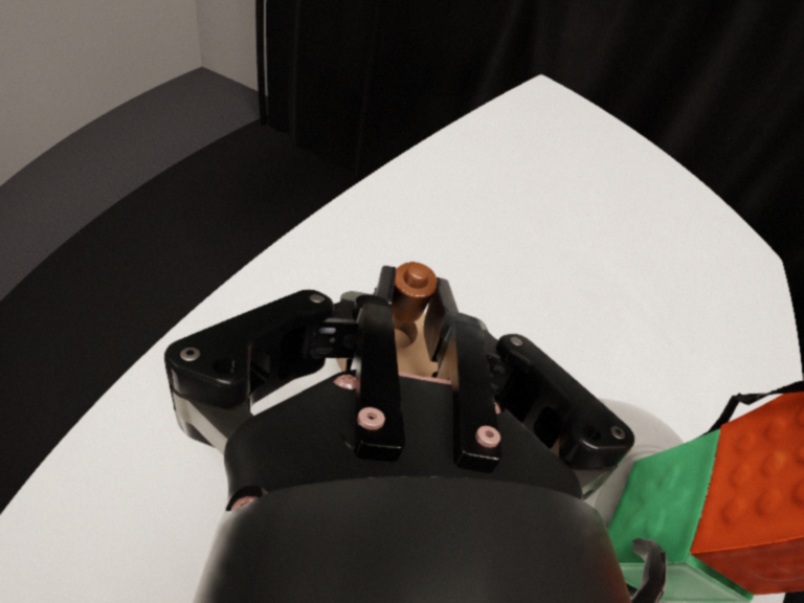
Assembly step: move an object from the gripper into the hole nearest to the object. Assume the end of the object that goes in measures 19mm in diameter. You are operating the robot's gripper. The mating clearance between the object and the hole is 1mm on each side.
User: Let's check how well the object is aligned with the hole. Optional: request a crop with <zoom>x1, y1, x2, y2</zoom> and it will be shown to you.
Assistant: <zoom>350, 260, 470, 380</zoom>
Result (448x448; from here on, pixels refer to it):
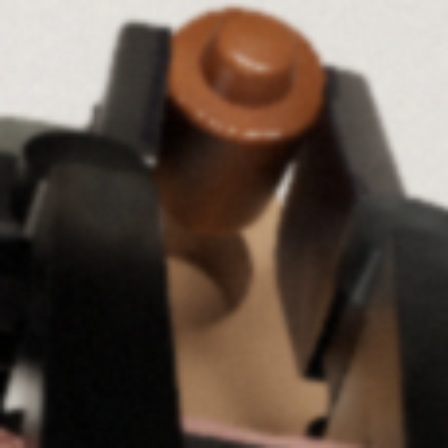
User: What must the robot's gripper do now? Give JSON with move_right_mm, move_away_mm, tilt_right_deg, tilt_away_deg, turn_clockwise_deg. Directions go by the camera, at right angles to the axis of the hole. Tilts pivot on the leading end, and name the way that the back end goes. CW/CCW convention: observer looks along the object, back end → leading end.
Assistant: {"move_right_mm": 0.1, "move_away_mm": 0.0, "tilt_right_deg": 0, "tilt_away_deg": -1, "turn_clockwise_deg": 0}
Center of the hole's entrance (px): (181, 262)
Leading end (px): (209, 180)
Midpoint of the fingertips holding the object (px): (223, 123)
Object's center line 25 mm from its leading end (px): (248, 65)
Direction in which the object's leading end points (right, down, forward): [-0.17, 0.55, 0.82]
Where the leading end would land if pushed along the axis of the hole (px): (180, 262)
